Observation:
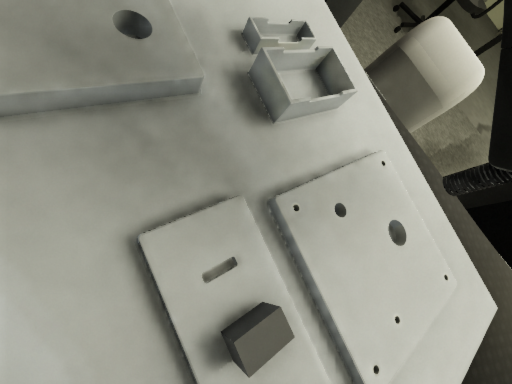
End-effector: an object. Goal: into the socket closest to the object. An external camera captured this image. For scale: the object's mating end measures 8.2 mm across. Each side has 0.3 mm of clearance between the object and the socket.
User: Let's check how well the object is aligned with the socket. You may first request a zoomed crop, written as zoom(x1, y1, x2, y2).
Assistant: zoom(262, 120, 512, 370)
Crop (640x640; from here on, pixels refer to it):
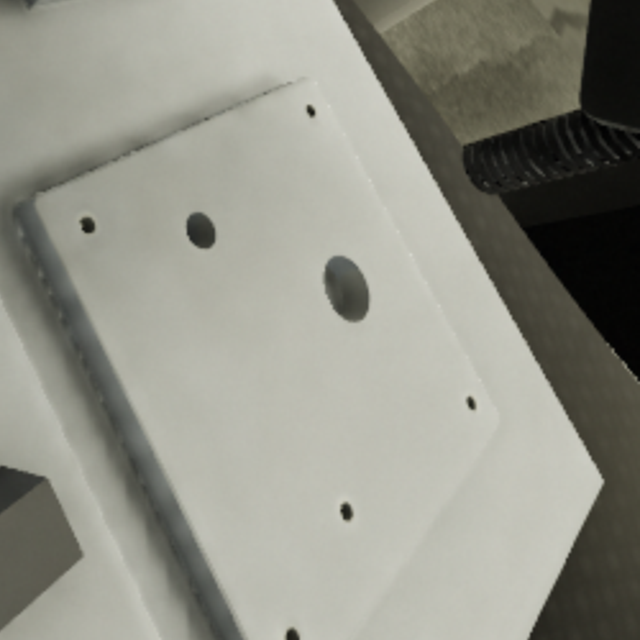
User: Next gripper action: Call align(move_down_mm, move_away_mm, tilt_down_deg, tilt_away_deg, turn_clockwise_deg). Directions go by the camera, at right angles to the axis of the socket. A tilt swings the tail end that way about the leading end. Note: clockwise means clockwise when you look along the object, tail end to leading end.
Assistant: align(-3.7, -2.2, 0, 0, 0)
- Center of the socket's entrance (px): (201, 230)
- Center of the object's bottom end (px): (478, 170)
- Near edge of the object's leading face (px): (465, 175)
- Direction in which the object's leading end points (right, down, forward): [-0.41, 0.30, 0.86]
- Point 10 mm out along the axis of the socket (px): (234, 220)
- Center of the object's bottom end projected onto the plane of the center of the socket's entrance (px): (213, 243)
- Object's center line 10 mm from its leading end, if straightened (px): (559, 148)
